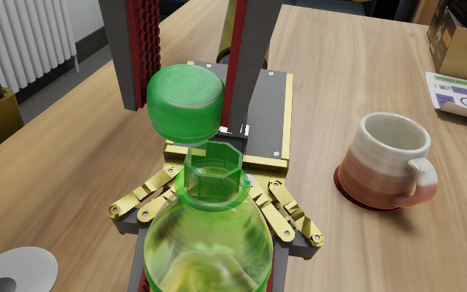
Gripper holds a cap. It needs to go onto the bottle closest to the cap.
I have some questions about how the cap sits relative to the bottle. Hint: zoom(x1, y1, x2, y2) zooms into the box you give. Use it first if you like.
zoom(100, 50, 270, 220)
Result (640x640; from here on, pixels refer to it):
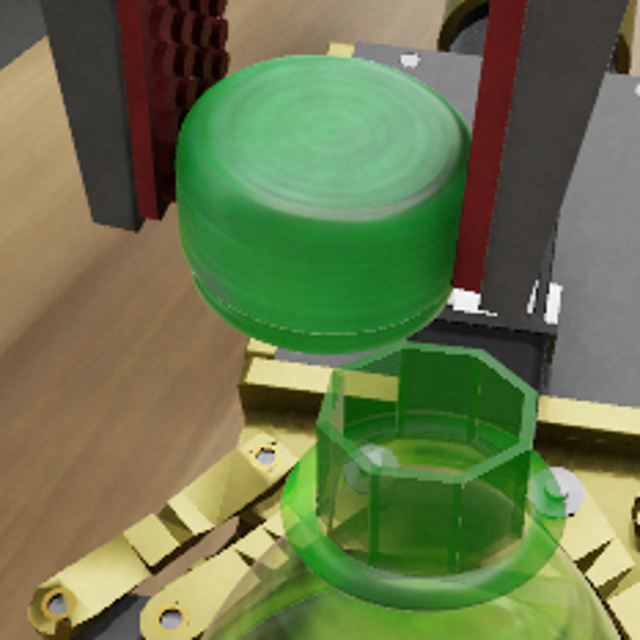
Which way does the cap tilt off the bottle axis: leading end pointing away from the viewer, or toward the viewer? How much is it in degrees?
away, 10°
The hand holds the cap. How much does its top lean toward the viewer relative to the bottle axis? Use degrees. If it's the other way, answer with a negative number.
10
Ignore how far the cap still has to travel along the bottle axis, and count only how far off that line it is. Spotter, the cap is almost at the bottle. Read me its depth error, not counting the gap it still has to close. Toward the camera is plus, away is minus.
-8 mm
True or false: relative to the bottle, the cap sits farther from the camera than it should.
True
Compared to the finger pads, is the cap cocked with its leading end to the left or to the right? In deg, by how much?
0°
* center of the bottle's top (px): x=429, y=408
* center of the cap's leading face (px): x=324, y=260
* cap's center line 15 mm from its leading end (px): x=331, y=148
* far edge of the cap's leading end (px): x=331, y=175
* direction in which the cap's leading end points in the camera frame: [-0.14, 0.68, 0.72]
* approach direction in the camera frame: [-0.07, 0.79, 0.61]
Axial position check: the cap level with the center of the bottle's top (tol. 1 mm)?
no
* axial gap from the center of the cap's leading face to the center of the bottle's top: 13 mm
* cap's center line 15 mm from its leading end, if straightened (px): x=323, y=133
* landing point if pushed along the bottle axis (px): x=325, y=357
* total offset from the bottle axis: 14 mm
